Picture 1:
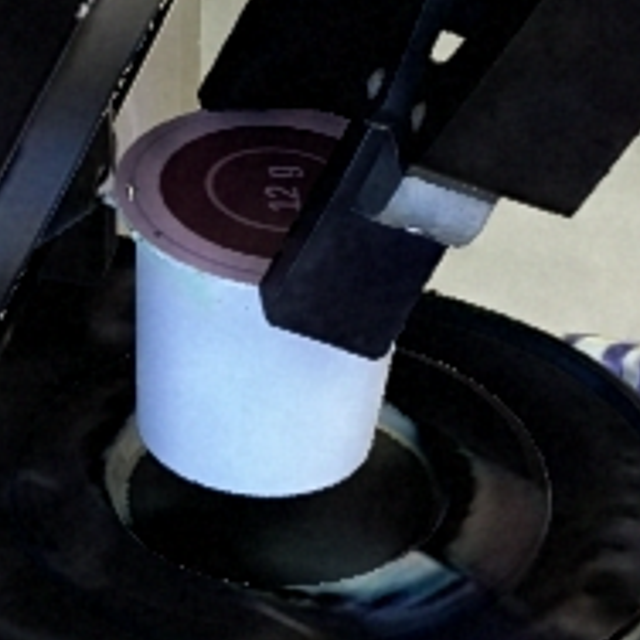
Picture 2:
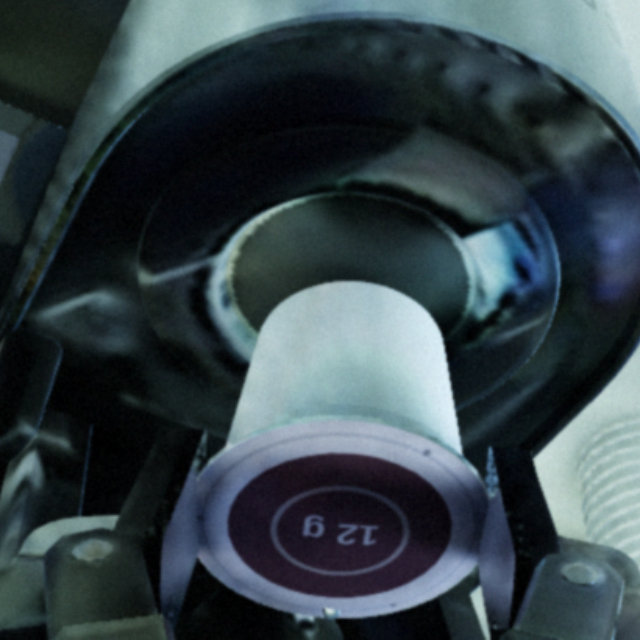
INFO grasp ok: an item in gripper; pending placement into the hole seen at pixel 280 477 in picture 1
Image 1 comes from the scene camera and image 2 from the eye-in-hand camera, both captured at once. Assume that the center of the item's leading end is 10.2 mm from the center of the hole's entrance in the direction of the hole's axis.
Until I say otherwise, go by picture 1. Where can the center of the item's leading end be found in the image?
[254, 430]
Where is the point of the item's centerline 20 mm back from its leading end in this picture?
[265, 324]
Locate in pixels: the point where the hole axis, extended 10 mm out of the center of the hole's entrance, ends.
[281, 426]
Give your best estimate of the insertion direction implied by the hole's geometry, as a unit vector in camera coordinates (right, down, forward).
[-0.01, 0.80, 0.60]
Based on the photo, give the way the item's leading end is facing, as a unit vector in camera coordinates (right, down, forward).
[-0.09, 0.81, 0.58]
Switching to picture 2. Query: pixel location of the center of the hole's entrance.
[350, 299]
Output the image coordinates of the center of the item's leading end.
[351, 351]
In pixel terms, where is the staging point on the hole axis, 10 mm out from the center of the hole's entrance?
[348, 334]
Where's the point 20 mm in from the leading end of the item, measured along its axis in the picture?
[347, 424]
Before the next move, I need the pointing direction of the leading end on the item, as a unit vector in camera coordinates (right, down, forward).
[-0.04, -0.61, 0.79]
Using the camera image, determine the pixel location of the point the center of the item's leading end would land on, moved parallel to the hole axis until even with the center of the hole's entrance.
[353, 315]
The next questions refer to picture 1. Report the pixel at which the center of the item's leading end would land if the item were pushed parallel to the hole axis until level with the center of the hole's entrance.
[253, 483]
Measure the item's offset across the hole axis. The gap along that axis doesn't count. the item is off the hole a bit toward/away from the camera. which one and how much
toward, 1.5 mm
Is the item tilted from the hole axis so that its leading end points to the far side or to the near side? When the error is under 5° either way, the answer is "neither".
neither
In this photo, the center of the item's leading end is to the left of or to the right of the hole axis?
Left
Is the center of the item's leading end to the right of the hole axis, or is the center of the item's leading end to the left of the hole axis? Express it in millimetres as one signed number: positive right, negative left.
-4.2
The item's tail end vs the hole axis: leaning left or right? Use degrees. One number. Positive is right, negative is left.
4.3
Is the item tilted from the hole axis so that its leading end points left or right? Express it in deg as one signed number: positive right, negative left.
-4.3
